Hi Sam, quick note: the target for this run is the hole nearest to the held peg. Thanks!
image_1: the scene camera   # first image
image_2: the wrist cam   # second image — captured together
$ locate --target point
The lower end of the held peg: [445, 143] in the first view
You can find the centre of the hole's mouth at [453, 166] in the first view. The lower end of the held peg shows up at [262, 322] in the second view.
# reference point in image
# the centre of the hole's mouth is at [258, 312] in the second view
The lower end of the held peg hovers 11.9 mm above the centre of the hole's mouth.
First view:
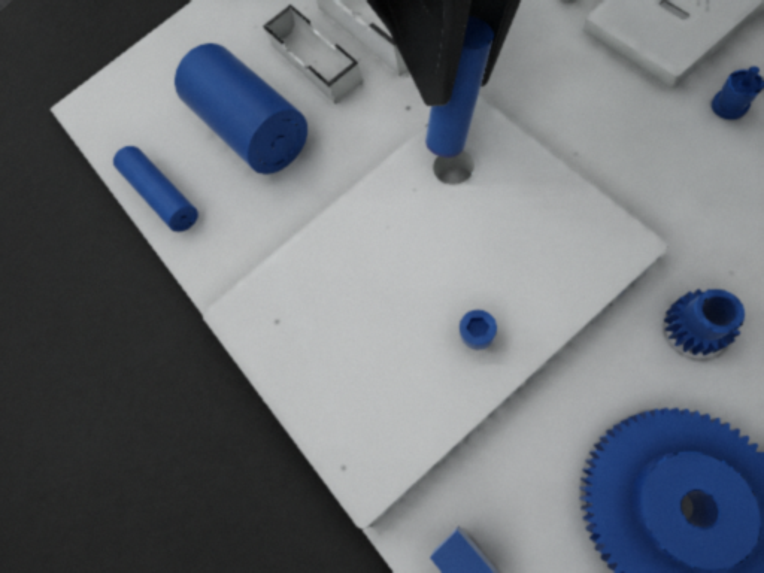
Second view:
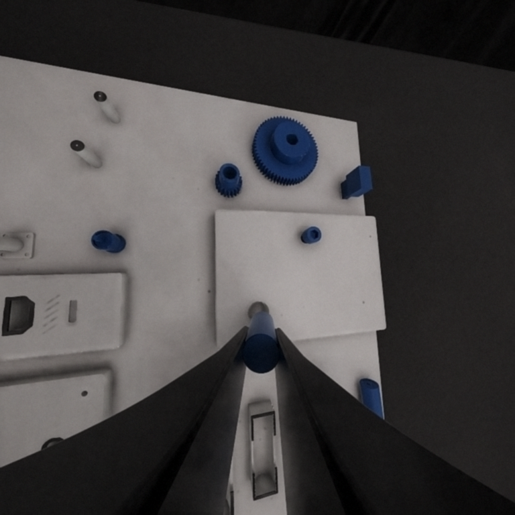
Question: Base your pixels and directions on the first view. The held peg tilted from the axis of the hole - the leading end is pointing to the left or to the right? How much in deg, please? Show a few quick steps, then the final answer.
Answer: Leading end at [445, 143]
30 mm back along its center line: [458, 81]
If it were straight, that would be at [440, 92]
The difference has a component of 18.1 px to the right
At about 2.93 px/mm, that's 18.1 / 2.93 = 6.2 mm
Its back end leans asin(6.2 / 30) = 12° that way, so its leading end points to the left
=> left, 12 deg

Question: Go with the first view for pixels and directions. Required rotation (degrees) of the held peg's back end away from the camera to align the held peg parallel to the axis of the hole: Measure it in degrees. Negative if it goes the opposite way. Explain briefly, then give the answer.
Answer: Leading end at [445, 143]
30 mm back along its center line: [458, 81]
If it were straight, that would be at [440, 92]
The difference has a component of 10.2 px further from the camera
At about 2.36 px/mm, that's 10.2 / 2.36 = 4.3 mm
Its back end leans asin(4.3 / 30) = 8° that way, so its leading end points nearer to the camera
=> -8

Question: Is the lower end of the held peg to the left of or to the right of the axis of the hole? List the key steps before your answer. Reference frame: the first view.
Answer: Leading end at [445, 143], hole at [453, 166]
Gap along the axis ≈ 11.9 mm
Pushed straight in, it lands at [446, 159]
Its miss has a component of 6.4 px to the left
Scale that way ≈ 2.43 px/mm
Offset = 6.4 / 2.43 = 2.6 mm
=> left

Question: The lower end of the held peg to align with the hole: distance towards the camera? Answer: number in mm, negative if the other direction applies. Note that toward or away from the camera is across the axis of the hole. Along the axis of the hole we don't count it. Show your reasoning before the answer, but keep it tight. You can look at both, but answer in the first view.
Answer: The first view: leading end at [445, 143], hole at [453, 166]
The second view: leading end at [262, 322], hole at [258, 312]
Let g be the gap along the axis, d the offset away from the first view's camera, and s the offset to the right in the first view
s ≈ -2.6 mm
In the first view it looks 9.3 mm out along the axis: 0.53 g + 0.85 d + 0.01 s = 9.3
In the second view it looks 3.4 mm across the axis (down is positive): 0.99 d + 0.11 s = 3.4
Solving: g = 11.6 mm, d = 3.7 mm
=> 3.7

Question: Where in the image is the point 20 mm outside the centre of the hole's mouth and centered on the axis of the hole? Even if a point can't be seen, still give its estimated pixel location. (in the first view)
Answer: [451, 137]

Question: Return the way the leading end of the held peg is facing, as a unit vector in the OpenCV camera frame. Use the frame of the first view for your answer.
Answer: [-0.04, 0.47, 0.88]

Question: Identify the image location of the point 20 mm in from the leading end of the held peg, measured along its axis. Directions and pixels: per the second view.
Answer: [261, 331]

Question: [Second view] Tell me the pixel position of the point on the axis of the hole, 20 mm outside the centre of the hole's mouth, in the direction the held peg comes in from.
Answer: [265, 318]

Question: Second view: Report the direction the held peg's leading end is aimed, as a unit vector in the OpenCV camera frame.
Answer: [0.04, 0.11, 0.99]

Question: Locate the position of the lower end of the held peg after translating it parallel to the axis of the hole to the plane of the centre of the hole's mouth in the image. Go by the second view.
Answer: [258, 318]
